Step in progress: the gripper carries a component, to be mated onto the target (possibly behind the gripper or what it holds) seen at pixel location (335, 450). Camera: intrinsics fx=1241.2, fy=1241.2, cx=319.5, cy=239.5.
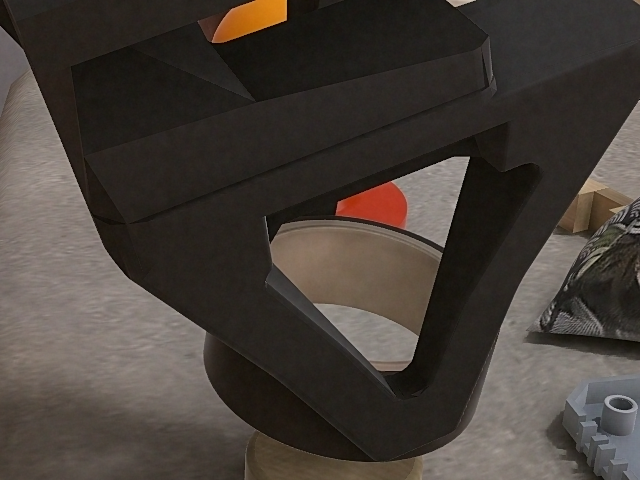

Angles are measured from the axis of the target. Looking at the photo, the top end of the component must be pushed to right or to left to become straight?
left

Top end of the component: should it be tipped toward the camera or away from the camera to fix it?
away

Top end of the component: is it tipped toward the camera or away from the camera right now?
toward
